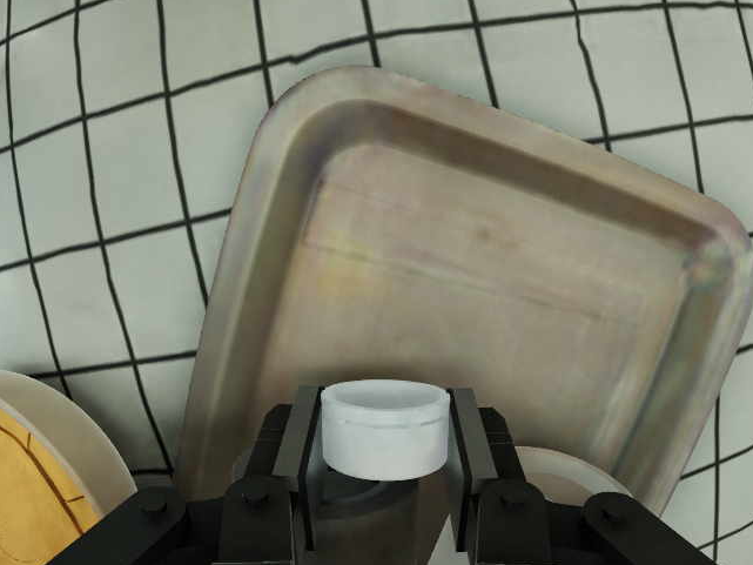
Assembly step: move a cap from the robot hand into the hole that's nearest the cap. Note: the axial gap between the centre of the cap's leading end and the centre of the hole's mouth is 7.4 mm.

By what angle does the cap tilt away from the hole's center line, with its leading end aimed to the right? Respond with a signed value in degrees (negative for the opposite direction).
-0.5
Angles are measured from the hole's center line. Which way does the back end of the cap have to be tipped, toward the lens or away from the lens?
Toward the lens
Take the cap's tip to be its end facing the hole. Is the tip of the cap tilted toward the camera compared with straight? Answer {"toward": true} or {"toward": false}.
{"toward": true}
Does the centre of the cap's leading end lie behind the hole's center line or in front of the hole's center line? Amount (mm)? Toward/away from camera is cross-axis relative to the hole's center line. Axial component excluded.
8.3 mm in front
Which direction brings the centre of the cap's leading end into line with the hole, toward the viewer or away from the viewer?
away
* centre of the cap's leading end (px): (385, 458)
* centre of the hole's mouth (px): (325, 467)
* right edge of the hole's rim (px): (385, 467)
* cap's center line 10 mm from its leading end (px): (385, 420)
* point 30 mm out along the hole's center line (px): (322, 361)
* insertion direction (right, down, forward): [-0.04, 0.99, 0.10]
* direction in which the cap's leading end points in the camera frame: [-0.03, 1.00, -0.03]
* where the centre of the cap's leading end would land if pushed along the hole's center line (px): (384, 483)
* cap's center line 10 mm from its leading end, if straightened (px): (385, 421)
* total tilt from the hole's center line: 7.2°
